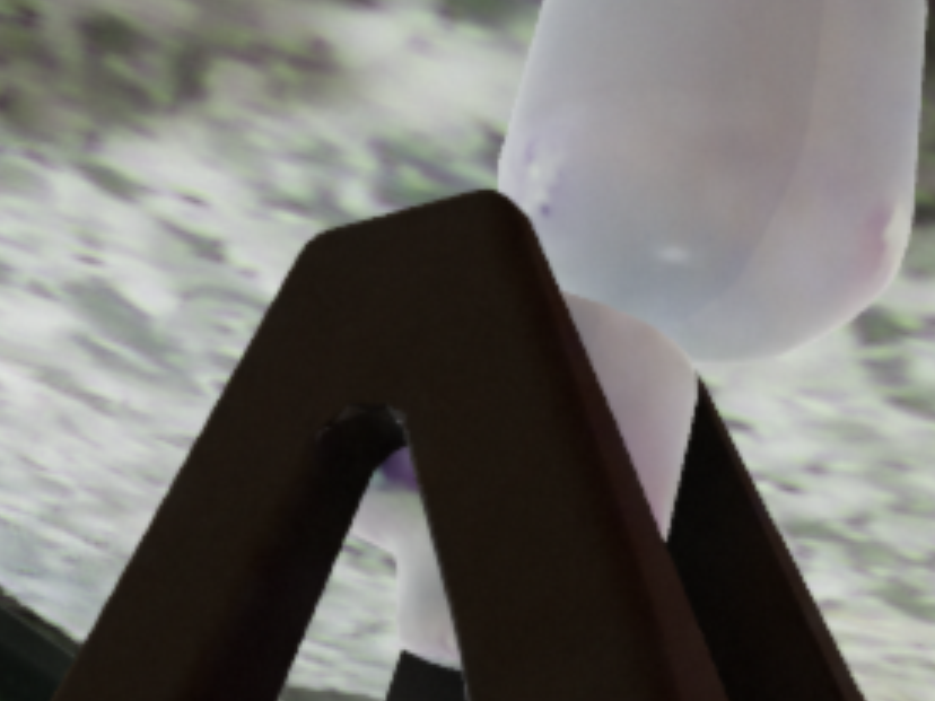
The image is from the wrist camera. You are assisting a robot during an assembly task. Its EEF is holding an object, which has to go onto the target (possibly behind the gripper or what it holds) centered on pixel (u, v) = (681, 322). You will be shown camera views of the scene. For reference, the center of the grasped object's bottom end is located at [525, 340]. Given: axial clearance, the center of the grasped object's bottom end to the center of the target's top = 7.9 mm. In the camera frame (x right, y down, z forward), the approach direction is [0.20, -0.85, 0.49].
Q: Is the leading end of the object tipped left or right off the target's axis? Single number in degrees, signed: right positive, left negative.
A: 0

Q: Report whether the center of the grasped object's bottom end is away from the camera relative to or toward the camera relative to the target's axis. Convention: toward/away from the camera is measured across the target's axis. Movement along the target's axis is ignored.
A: Toward

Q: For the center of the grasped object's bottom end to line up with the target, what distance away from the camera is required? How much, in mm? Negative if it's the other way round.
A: 9

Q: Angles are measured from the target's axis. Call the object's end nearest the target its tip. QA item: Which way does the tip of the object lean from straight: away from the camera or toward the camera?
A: The tip leans 5° toward the camera.

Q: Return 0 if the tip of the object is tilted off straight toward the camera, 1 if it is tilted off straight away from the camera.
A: 0
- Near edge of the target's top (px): [695, 267]
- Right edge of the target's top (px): [803, 346]
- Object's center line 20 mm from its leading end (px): [461, 645]
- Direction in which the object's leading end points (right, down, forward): [0.20, -0.89, 0.41]
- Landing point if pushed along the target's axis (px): [547, 233]
